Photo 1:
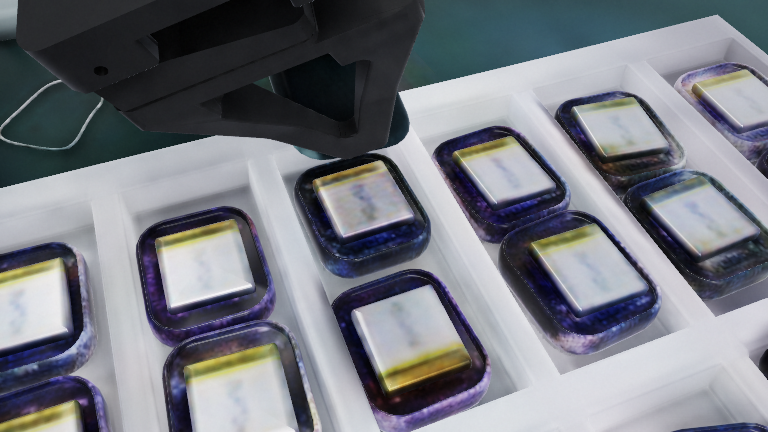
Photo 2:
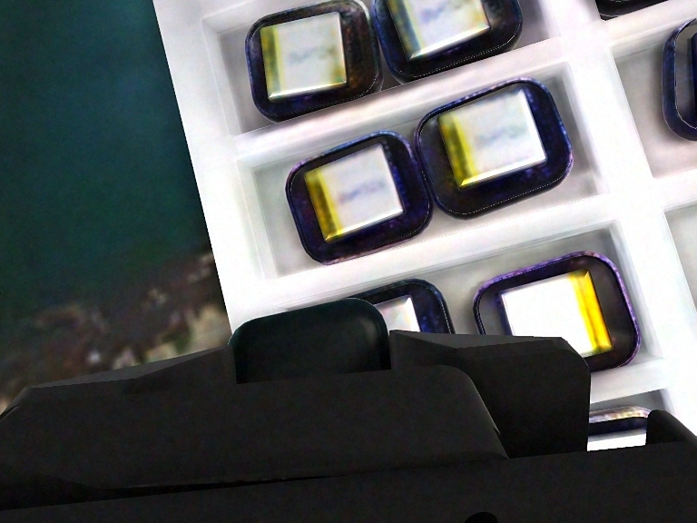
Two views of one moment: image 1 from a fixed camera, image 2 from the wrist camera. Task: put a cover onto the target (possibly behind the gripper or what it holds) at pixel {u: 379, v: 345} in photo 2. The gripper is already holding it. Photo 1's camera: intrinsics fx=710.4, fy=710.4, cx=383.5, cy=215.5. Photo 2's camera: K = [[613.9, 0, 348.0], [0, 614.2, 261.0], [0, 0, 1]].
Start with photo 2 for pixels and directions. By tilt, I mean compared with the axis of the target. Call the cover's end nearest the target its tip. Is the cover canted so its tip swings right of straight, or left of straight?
Left

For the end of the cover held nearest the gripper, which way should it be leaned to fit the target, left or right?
left

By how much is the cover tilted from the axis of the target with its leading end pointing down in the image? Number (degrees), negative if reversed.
5.4

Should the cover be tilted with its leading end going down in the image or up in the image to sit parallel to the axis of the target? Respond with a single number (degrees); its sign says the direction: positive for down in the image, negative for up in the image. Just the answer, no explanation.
-5.4

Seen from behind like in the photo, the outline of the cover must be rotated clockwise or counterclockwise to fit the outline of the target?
counterclockwise

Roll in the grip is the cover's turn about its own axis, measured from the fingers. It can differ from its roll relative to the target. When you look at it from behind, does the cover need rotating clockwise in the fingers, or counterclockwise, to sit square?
clockwise

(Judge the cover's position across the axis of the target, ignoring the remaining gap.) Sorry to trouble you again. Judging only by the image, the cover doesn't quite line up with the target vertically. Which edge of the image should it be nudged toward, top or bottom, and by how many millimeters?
Top, 6.0 mm
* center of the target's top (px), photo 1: x=362, y=195
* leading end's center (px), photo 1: x=337, y=95
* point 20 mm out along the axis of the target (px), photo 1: x=361, y=152
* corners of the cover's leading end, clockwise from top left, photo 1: x=260, y=51, x=372, y=33, x=419, y=141, x=298, y=166
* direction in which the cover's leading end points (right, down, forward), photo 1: [-0.12, 0.50, 0.86]
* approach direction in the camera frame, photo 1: [-0.01, 0.67, 0.74]
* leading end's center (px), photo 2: x=314, y=375
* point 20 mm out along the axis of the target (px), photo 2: x=369, y=350
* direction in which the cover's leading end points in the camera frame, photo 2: [-0.02, 0.15, 0.99]
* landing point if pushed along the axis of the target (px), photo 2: x=338, y=362
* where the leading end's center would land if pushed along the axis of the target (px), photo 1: x=341, y=168
